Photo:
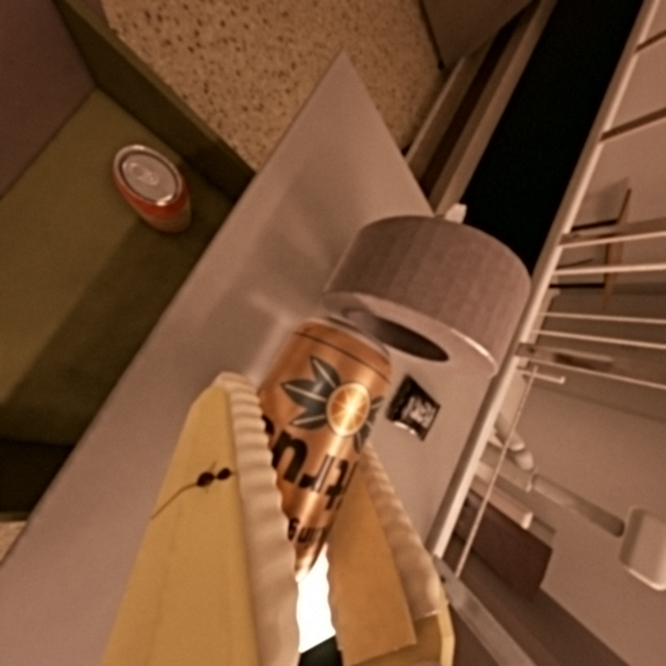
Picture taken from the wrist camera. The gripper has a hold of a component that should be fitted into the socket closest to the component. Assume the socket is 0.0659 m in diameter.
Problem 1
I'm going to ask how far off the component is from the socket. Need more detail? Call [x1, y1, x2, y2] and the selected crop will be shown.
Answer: [200, 210, 510, 520]
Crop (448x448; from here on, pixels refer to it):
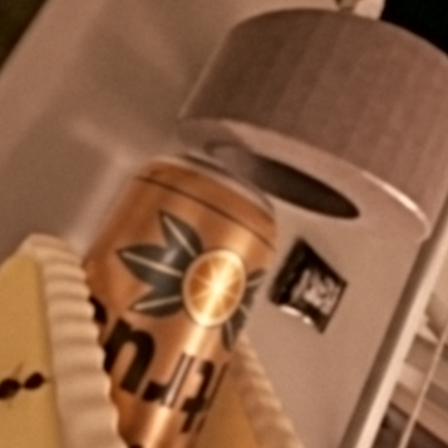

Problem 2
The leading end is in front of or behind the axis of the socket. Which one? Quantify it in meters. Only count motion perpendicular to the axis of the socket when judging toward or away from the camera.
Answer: 0.007 m in front

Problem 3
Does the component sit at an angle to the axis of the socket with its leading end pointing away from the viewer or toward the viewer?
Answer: away

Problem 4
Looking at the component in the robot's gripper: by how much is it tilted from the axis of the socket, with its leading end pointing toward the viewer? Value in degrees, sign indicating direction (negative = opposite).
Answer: -8

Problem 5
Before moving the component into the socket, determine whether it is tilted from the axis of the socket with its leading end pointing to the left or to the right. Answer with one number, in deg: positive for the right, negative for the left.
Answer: -1

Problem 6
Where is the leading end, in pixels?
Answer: (215, 186)

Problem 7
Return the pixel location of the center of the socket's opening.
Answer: (279, 185)

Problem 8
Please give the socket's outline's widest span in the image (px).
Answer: 159

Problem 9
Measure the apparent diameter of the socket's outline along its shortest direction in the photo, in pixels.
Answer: 36

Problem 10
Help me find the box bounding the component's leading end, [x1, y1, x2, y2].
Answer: [161, 150, 276, 215]

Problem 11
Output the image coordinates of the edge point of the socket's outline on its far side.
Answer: (268, 195)

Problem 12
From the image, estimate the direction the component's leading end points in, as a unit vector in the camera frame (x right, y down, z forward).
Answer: [0.46, -0.85, 0.27]

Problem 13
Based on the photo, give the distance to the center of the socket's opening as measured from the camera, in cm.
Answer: 13.4 cm

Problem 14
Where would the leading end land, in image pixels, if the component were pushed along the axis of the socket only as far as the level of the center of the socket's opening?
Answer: (230, 157)

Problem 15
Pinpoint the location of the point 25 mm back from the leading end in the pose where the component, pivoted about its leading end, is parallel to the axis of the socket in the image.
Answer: (188, 238)

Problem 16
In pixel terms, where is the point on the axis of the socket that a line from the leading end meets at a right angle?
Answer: (266, 213)

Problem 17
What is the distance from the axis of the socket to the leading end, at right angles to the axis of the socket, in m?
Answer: 0.026
